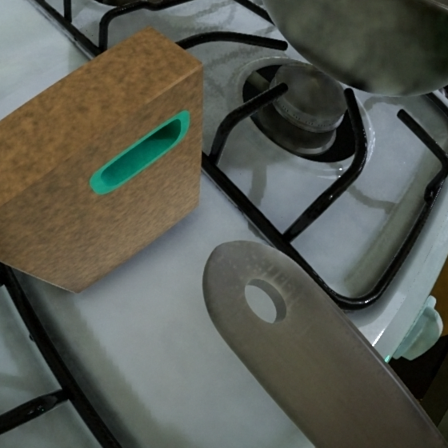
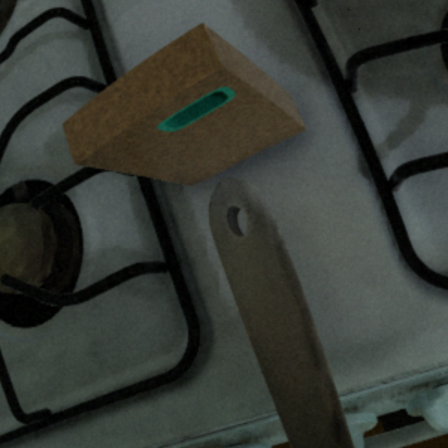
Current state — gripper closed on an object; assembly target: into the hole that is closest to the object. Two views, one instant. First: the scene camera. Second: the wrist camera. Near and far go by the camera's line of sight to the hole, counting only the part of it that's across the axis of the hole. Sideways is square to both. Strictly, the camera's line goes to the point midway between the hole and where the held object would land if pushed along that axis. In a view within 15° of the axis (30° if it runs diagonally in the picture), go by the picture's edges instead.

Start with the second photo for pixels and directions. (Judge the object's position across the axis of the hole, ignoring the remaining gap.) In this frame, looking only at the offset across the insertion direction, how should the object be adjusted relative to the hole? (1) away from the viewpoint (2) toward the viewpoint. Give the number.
2
